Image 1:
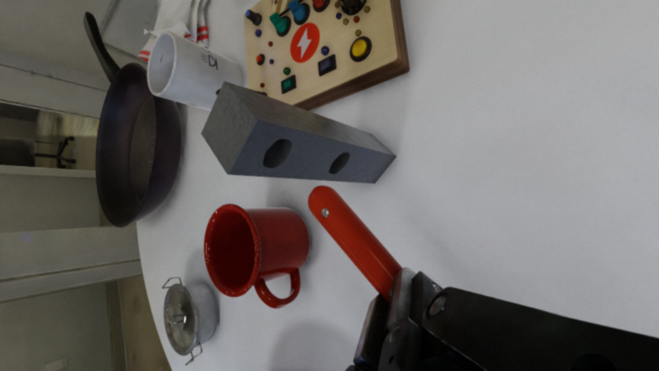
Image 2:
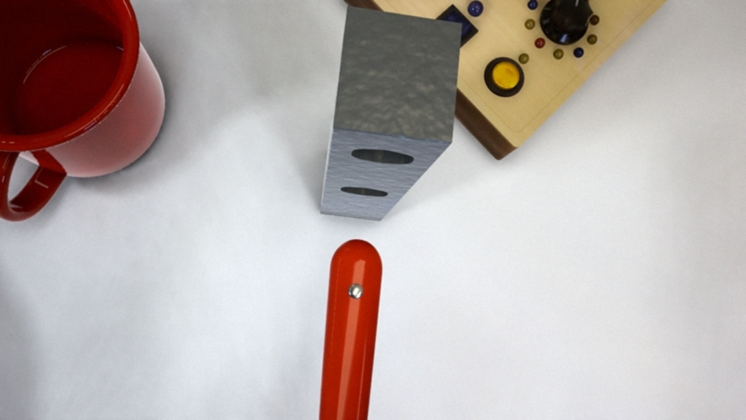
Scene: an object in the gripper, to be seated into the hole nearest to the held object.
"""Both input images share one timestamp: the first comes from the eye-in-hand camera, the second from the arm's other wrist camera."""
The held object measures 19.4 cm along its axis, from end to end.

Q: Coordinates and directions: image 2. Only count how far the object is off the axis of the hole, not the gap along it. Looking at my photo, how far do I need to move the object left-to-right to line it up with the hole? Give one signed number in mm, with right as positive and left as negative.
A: +5 mm
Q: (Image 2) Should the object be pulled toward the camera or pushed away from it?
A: pulled
